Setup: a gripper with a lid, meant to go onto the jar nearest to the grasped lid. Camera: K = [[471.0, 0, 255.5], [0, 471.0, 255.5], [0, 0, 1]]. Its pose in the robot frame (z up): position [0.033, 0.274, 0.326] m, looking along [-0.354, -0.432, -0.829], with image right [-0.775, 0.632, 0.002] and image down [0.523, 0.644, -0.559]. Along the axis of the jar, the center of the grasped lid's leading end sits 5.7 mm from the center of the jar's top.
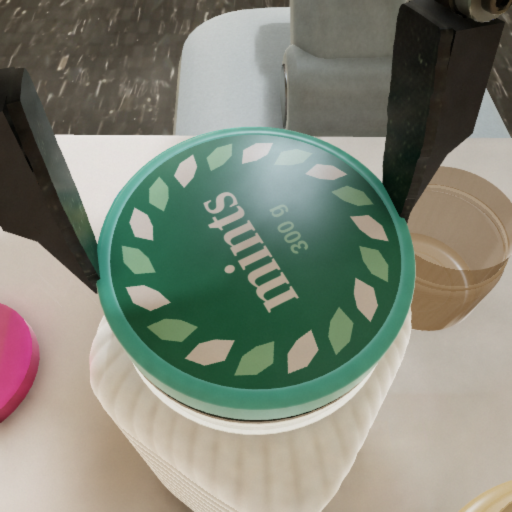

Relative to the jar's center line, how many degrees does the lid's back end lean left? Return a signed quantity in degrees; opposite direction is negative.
-1
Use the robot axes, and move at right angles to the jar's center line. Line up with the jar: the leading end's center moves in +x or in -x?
+x
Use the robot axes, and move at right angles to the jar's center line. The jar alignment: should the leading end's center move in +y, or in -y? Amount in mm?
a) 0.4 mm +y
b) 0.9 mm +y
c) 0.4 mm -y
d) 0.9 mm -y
b
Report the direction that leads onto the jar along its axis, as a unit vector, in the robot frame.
[0.00, 0.00, -1.00]
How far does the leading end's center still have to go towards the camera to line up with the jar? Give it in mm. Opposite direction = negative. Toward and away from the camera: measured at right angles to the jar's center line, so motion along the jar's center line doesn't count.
1.2
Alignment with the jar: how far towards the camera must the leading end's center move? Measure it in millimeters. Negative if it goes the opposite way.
1.2
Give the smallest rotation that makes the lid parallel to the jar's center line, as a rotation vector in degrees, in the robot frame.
[5, -3, 0]
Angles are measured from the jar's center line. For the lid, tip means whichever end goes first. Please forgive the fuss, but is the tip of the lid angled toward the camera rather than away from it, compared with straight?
No
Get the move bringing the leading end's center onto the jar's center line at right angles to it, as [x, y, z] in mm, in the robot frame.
[0.9, 0.9, 0.0]
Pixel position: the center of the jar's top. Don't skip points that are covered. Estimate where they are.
(255,278)
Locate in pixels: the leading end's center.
(255,265)
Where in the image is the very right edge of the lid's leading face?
(403,266)
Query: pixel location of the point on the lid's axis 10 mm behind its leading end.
(256,248)
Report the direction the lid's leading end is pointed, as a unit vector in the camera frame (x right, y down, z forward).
[-0.02, 0.48, 0.88]
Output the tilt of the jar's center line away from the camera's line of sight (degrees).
31°
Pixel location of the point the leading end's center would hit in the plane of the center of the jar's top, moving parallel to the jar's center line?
(255,275)
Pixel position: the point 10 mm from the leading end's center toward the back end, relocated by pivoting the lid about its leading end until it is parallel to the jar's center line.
(255,245)
